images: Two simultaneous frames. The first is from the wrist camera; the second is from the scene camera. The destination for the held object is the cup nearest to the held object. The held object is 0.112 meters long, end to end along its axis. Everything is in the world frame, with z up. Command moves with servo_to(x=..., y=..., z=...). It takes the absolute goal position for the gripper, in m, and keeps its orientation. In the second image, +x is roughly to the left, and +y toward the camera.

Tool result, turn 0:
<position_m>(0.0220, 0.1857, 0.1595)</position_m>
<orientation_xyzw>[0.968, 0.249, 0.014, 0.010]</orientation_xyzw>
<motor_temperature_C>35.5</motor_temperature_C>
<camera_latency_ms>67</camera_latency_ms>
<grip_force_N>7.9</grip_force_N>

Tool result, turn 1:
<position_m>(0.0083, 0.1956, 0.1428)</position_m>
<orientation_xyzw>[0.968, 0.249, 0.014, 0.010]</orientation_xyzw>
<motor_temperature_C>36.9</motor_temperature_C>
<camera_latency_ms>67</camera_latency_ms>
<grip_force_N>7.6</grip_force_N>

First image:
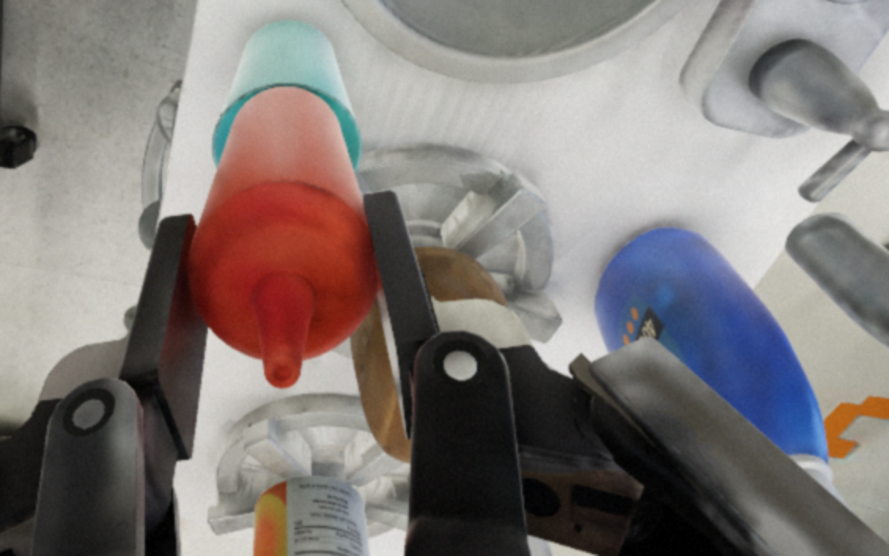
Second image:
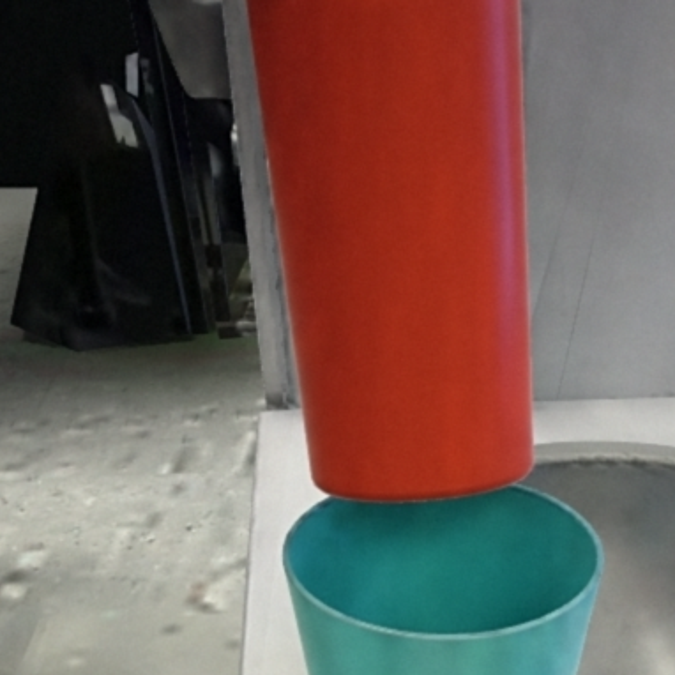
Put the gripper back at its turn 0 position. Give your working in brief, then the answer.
Now at (0.0083, 0.1956, 0.1428)
Move by (0.0137, -0.0099, 0.0167)
x: 0.0083 + 0.0137 = 0.0220
y: 0.1956 - 0.0099 = 0.1857
z: 0.1428 + 0.0167 = 0.1595
Answer: servo_to(x=0.0220, y=0.1857, z=0.1595)

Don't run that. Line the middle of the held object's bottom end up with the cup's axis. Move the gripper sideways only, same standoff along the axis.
servo_to(x=0.0051, y=0.2035, z=0.1428)

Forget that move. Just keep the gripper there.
servo_to(x=0.0083, y=0.1956, z=0.1428)
